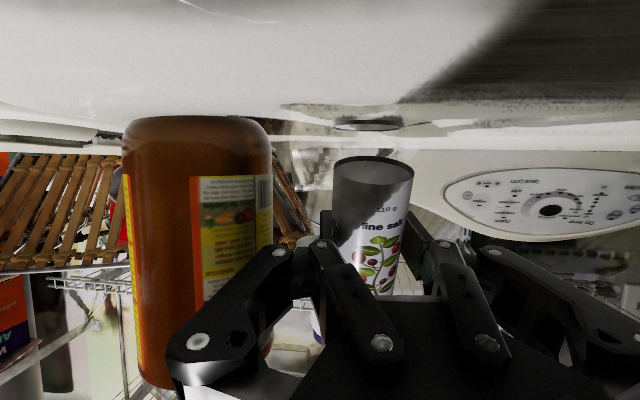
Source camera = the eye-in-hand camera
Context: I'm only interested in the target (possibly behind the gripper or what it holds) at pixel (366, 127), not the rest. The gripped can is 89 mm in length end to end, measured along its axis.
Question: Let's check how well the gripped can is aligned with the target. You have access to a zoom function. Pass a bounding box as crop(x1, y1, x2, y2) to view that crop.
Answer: crop(240, 50, 510, 320)
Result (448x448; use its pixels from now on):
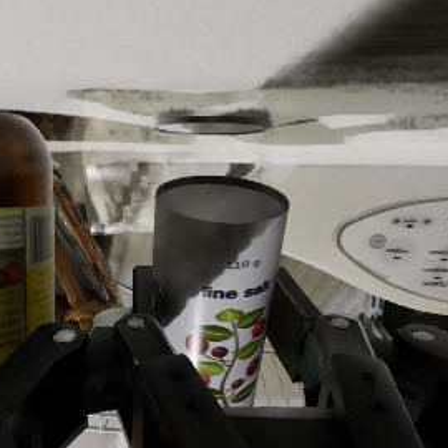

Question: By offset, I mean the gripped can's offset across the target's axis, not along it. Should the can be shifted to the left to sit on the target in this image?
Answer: Yes

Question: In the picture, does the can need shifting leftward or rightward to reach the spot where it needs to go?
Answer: It needs shifting leftward.

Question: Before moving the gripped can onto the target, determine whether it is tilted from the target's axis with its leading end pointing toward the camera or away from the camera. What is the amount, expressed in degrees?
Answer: toward, 19 degrees

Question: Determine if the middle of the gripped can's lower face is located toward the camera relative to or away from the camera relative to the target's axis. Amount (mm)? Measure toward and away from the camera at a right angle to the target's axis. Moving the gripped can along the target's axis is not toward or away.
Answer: Can't tell exactly from this view: somewhere between 25.0 mm toward and 4.0 mm toward. A closer look or another angle would help.

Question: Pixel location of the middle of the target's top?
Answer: (209, 128)

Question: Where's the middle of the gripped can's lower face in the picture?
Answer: (221, 196)

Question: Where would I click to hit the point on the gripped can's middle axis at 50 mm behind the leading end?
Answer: (206, 329)

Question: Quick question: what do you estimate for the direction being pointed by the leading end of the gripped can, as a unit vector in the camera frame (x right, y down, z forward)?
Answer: [0.02, -0.89, -0.45]

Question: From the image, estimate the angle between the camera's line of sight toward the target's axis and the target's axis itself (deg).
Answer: 84 degrees

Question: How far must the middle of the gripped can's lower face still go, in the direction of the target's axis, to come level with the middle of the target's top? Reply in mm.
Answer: 21.7 mm

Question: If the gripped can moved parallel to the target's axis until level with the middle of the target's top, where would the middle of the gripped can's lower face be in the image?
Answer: (224, 123)

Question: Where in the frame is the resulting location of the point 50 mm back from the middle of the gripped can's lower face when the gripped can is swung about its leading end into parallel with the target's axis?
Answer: (214, 353)

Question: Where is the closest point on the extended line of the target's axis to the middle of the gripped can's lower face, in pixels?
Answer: (206, 195)
